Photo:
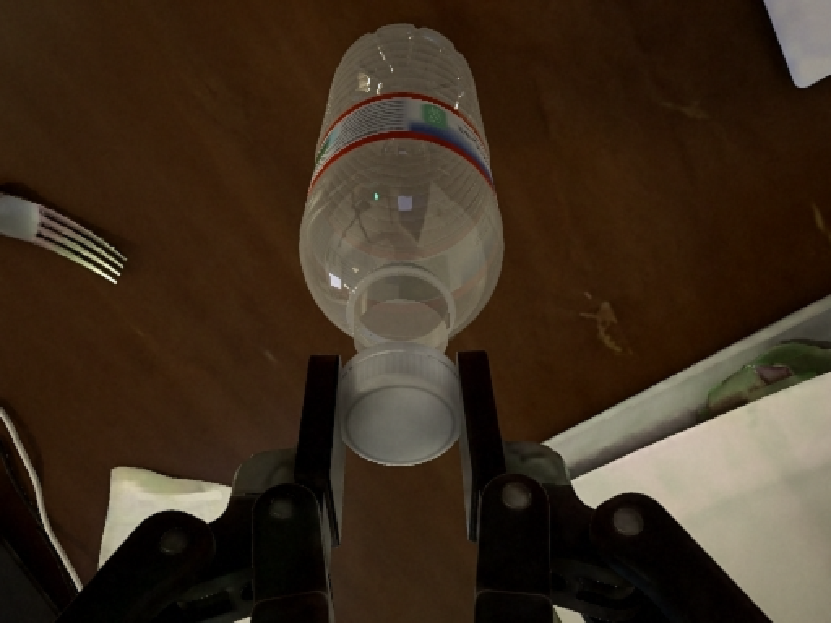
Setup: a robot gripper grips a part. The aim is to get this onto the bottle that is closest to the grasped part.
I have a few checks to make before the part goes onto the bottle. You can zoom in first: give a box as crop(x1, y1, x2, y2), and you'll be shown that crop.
crop(280, 200, 580, 500)
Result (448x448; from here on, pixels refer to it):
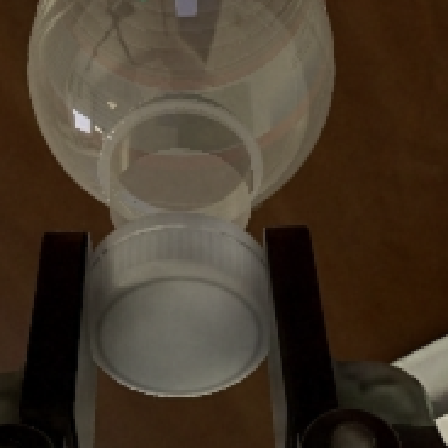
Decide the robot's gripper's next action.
Tilt the part's back end 2.7° towards the camera, pivoting on its leading end. Move the part 4.0 mm away from the camera. Then guide it straight on.
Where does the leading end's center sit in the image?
x=178, y=282
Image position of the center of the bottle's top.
x=180, y=207
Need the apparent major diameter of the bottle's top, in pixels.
144 px
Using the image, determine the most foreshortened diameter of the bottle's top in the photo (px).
114 px
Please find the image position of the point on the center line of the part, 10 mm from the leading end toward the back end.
x=179, y=329
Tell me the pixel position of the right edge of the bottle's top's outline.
x=252, y=207
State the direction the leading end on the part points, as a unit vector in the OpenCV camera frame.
[-0.02, -0.60, 0.80]
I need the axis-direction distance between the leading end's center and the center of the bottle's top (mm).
24.9 mm
